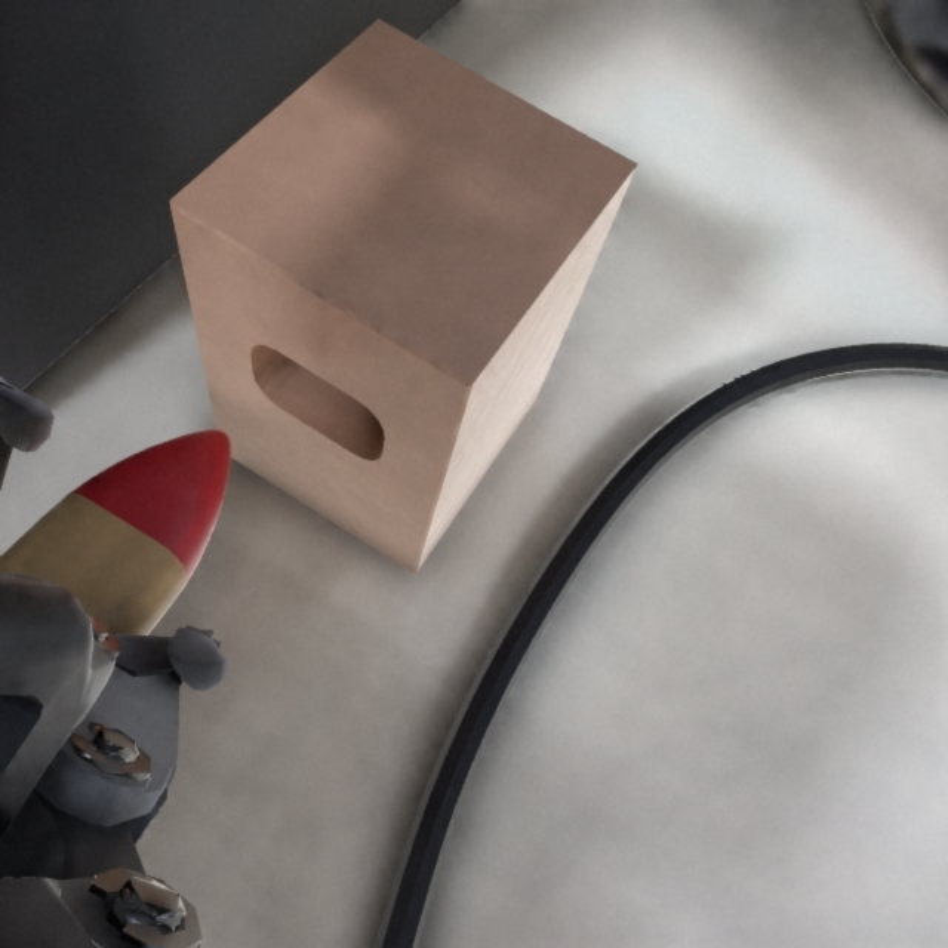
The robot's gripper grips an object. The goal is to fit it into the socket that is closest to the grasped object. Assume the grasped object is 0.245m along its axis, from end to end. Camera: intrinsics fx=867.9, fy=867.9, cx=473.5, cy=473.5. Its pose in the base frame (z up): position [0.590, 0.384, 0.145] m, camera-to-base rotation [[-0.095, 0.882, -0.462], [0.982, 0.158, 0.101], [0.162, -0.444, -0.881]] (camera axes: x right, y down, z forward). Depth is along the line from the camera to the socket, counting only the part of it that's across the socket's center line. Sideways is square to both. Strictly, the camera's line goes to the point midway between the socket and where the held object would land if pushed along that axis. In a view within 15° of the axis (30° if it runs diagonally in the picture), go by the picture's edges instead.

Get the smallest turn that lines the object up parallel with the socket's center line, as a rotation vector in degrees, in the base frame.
[2, 4, -2]
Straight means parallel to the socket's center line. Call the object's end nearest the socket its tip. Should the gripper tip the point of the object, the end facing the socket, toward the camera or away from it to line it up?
Toward the camera
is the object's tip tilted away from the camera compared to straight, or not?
yes
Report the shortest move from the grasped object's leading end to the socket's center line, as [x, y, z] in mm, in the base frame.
[4.1, 8.6, -0.1]
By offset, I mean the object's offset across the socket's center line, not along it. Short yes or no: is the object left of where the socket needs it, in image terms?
Yes
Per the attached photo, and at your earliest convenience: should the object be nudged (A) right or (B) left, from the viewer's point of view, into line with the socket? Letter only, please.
A
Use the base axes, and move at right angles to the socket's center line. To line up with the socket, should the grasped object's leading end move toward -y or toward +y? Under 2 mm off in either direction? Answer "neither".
+y
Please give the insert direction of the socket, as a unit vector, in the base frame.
[-0.90, 0.43, 0.00]
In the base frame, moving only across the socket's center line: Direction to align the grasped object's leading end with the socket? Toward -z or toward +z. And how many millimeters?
0 mm
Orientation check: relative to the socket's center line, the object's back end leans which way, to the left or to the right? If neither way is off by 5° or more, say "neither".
neither
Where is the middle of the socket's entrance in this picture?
[317, 404]
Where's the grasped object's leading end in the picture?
[223, 435]
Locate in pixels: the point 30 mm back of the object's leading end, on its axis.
[106, 562]
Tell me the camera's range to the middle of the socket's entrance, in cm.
16.4 cm
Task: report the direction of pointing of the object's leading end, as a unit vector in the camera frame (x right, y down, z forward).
[0.47, -0.70, 0.54]
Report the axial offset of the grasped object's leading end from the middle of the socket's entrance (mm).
15 mm
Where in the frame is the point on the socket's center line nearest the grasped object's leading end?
[266, 463]
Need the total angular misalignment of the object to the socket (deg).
5.1°
